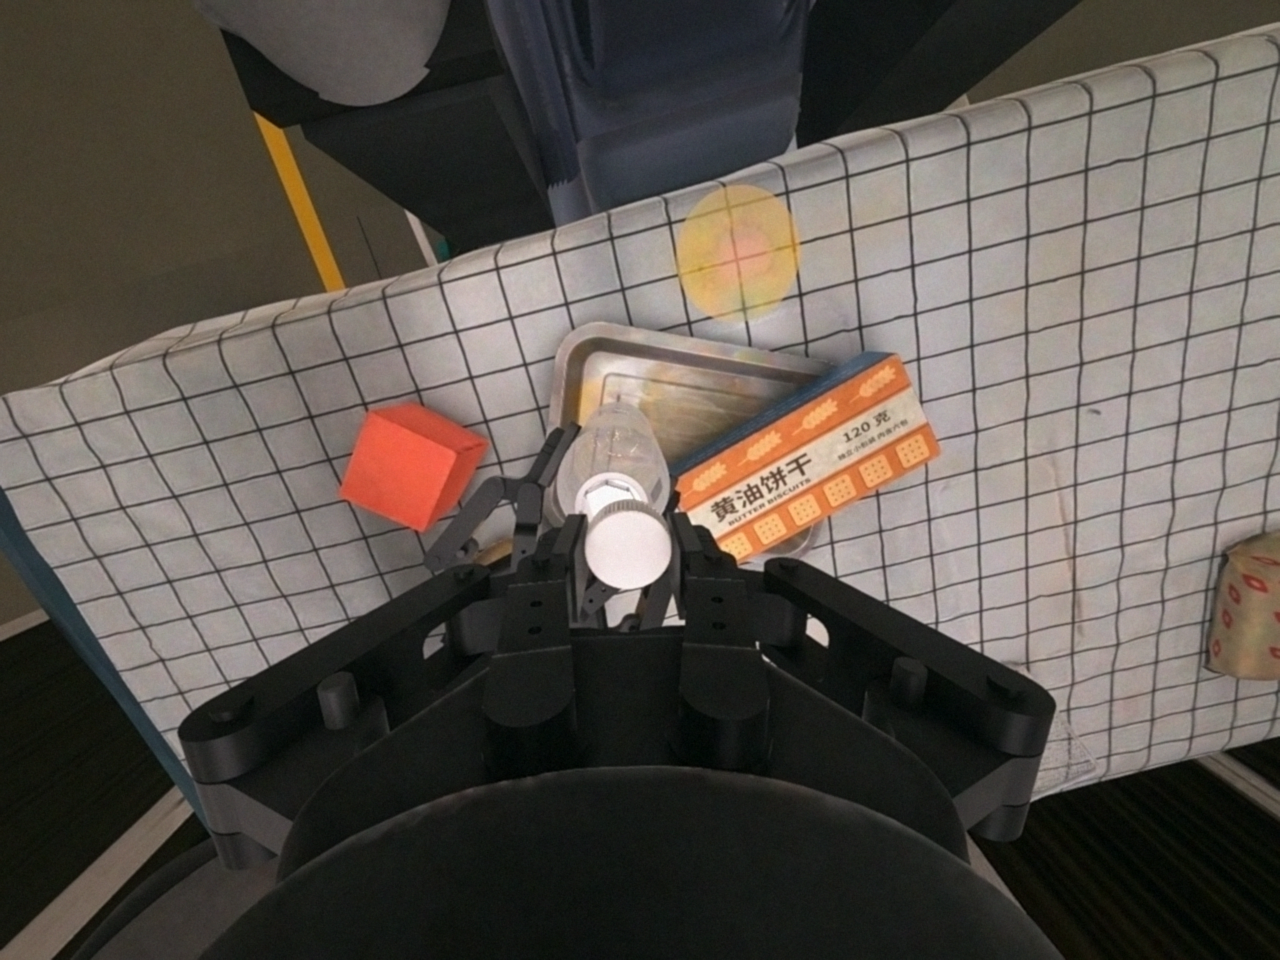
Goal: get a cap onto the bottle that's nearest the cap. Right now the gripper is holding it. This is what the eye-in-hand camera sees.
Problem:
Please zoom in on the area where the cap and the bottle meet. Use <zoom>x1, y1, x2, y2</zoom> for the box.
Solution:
<zoom>530, 400, 730, 600</zoom>
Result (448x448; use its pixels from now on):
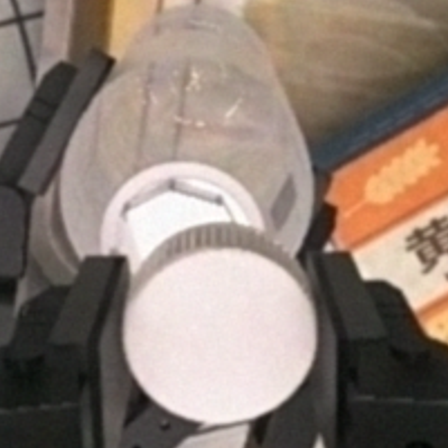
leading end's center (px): (219,307)
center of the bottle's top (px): (176,260)
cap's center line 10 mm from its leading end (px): (220,332)
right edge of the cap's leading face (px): (310,309)
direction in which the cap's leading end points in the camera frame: [-0.03, -0.26, 0.96]
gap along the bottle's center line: 14 mm
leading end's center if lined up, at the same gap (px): (173,289)
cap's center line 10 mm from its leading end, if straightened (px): (220,332)
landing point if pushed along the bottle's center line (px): (219,276)
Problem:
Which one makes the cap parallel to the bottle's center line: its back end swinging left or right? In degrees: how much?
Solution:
0°
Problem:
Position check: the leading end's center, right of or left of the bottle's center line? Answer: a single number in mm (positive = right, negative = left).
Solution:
8
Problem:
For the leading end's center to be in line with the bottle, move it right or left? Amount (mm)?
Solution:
left, 8 mm
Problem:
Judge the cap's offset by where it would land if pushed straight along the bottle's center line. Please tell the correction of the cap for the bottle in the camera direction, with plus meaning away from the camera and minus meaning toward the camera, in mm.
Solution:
-3 mm
